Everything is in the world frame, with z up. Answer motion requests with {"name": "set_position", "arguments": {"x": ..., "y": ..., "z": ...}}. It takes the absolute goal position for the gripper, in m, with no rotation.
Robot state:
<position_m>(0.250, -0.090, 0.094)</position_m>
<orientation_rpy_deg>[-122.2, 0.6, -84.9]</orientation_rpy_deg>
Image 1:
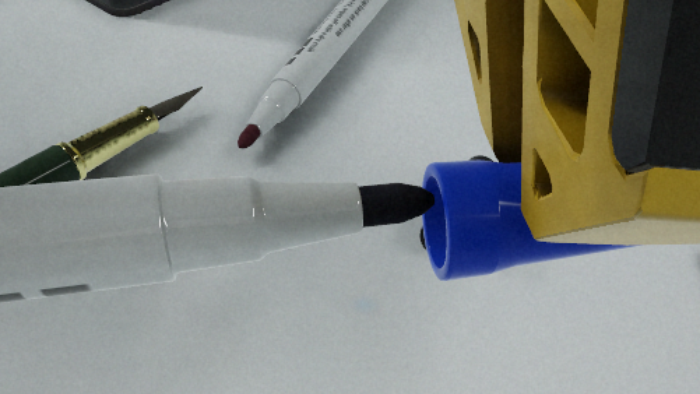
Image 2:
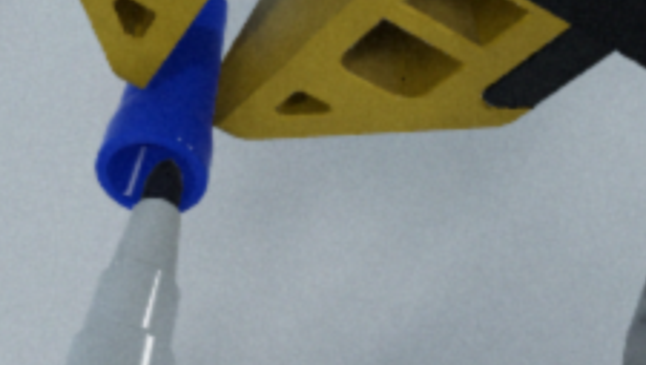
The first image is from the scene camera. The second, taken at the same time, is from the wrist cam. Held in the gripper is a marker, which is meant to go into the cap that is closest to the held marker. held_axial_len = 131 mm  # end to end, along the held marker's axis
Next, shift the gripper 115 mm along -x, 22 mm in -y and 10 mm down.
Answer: {"name": "set_position", "arguments": {"x": 0.135, "y": -0.112, "z": 0.084}}
